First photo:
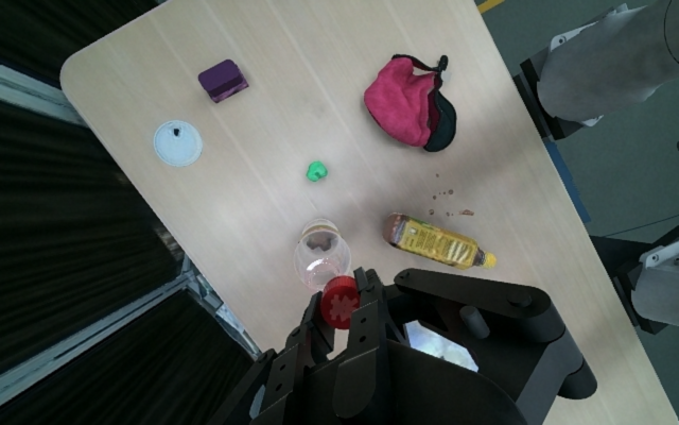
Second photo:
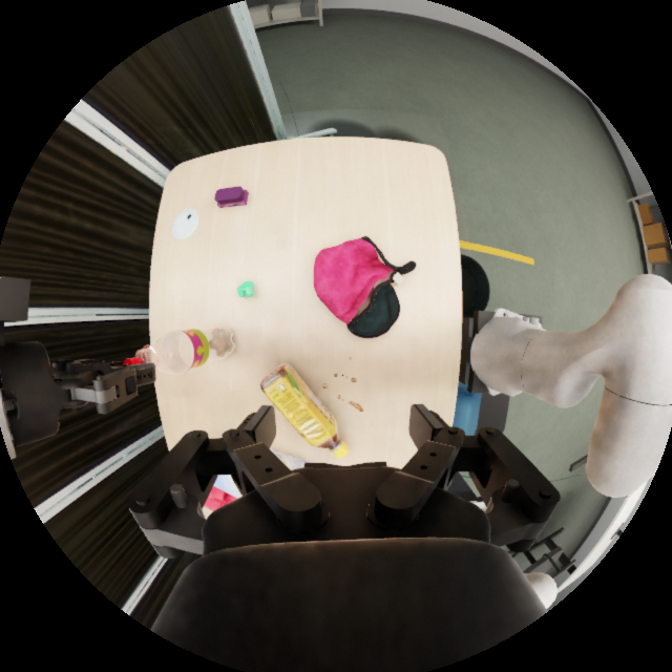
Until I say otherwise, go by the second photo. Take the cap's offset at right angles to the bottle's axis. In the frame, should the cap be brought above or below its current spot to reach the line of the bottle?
Above

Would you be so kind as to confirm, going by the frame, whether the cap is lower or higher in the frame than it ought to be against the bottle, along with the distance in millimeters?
Lower, 10 mm

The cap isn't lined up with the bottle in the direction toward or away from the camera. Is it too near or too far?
Too near

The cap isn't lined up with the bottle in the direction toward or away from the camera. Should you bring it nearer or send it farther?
Farther

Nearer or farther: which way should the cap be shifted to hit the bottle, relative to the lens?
Farther
